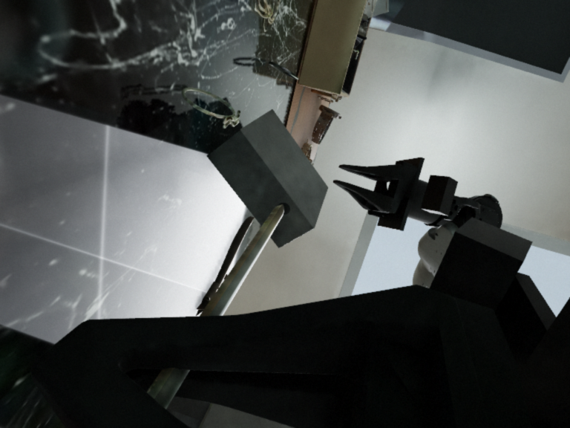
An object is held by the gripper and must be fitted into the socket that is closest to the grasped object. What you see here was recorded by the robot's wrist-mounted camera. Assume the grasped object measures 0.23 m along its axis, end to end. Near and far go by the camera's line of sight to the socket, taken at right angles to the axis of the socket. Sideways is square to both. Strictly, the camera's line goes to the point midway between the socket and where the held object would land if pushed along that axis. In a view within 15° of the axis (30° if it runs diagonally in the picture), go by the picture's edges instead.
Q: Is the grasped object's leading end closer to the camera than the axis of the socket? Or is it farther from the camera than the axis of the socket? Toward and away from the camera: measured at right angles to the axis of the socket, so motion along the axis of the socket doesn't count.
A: Closer
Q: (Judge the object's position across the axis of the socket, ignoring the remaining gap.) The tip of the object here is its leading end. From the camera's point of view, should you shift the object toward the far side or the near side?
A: The far side
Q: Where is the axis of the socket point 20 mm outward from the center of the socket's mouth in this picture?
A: (272, 227)
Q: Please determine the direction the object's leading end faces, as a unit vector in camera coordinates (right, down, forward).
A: [0.21, -0.37, 0.90]
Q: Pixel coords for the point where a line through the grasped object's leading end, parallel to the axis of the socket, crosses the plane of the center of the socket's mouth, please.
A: (284, 201)
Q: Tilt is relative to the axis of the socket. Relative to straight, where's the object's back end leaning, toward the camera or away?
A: It's leaning toward the camera.
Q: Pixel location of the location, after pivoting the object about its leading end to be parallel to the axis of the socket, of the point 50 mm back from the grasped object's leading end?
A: (248, 264)
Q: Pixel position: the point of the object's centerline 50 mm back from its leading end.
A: (250, 258)
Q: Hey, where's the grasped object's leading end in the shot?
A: (282, 205)
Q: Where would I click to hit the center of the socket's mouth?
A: (283, 208)
